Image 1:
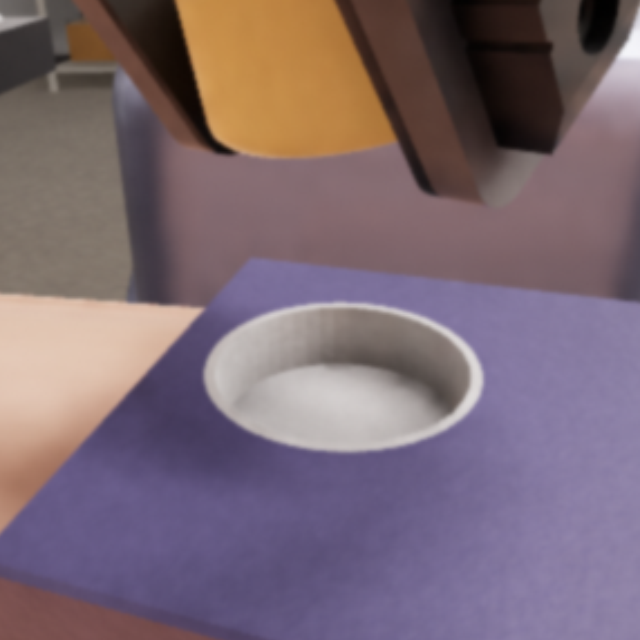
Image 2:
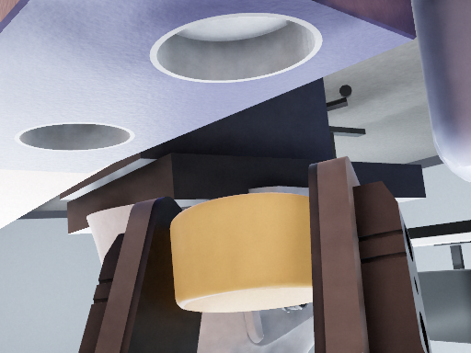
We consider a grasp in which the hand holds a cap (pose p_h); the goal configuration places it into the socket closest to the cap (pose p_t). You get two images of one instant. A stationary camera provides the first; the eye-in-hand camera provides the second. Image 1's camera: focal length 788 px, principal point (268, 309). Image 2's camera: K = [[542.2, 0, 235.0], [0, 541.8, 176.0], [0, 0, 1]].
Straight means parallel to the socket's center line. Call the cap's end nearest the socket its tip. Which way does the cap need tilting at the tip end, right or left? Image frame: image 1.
Left

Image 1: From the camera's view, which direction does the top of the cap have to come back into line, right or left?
Right

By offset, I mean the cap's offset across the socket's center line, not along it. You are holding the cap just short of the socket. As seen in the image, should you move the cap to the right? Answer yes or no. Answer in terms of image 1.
No

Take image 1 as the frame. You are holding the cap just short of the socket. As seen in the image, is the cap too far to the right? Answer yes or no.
Yes

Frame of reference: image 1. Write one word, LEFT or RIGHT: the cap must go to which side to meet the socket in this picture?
LEFT

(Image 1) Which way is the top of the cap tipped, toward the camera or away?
toward

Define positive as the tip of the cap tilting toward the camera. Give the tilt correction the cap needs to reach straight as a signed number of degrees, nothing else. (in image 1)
5.3
